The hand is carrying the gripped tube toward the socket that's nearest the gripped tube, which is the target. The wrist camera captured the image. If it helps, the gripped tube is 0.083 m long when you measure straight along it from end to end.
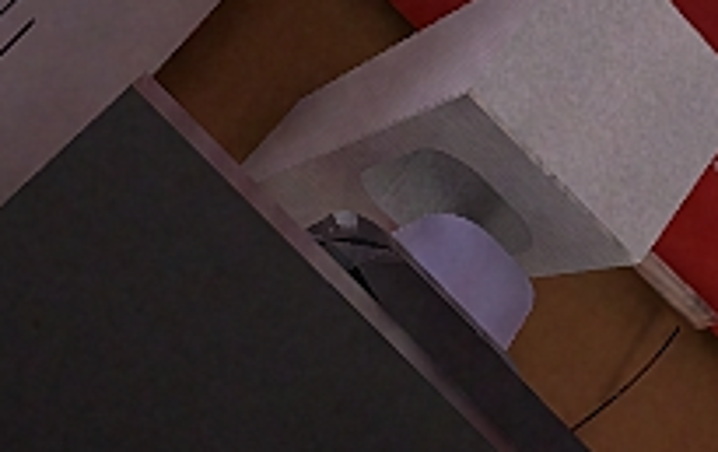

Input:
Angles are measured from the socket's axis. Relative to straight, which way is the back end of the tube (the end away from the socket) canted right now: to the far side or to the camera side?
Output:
Camera side
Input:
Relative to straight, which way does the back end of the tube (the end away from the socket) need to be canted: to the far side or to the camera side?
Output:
Far side
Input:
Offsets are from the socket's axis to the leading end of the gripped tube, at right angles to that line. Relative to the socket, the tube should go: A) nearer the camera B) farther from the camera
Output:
B
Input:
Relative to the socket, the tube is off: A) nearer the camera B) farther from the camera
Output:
A
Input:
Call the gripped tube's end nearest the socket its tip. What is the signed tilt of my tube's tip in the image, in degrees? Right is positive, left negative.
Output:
-2.2°
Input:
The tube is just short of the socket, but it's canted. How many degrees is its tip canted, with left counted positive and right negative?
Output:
+2.2°
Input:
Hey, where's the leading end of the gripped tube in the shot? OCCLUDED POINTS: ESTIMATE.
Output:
(436, 280)
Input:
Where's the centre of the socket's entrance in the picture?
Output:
(443, 209)
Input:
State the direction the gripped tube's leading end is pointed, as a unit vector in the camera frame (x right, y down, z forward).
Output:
[0.46, -0.66, 0.60]
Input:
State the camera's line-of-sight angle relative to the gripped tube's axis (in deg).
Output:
57.3°
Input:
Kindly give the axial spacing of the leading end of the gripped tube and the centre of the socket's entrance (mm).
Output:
11 mm
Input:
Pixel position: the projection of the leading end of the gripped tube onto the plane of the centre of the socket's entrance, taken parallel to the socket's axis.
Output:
(476, 228)
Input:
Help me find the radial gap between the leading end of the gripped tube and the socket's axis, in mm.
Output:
6 mm
